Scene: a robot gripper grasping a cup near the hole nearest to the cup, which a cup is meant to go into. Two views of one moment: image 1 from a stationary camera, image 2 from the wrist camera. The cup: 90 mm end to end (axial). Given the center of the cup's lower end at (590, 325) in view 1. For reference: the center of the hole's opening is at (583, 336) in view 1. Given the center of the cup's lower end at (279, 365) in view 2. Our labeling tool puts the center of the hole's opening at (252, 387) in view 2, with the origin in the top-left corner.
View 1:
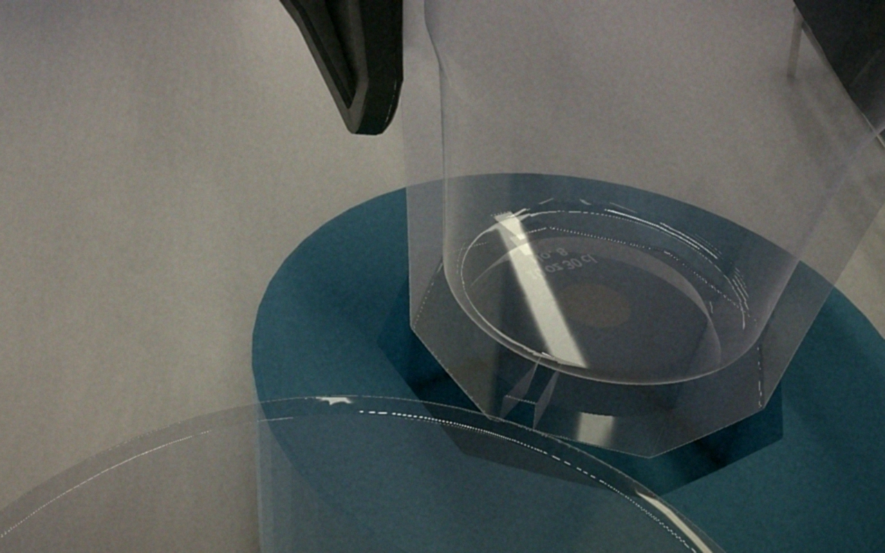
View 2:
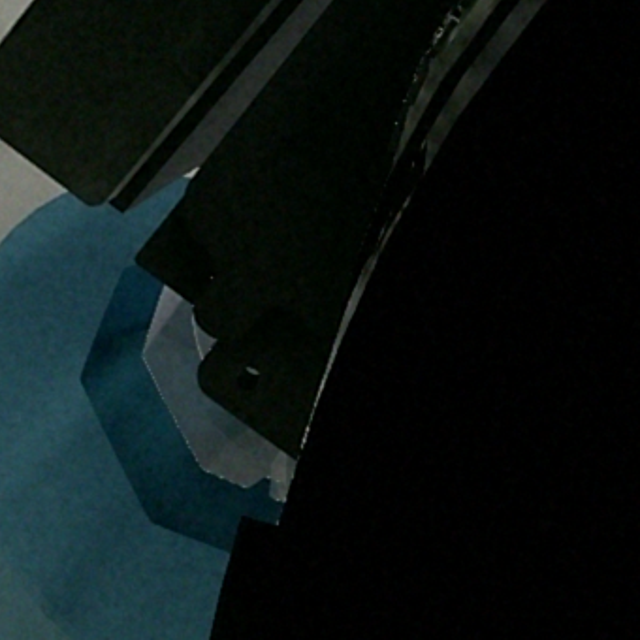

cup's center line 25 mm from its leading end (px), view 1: (618, 208)
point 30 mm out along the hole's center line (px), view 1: (614, 202)
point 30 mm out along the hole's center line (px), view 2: (332, 312)
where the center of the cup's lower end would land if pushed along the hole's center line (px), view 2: (264, 379)
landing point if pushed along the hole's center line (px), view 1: (584, 350)
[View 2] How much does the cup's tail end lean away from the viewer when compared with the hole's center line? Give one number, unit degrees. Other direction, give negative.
-1
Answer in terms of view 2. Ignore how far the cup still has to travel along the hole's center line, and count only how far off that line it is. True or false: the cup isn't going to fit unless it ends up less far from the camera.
True
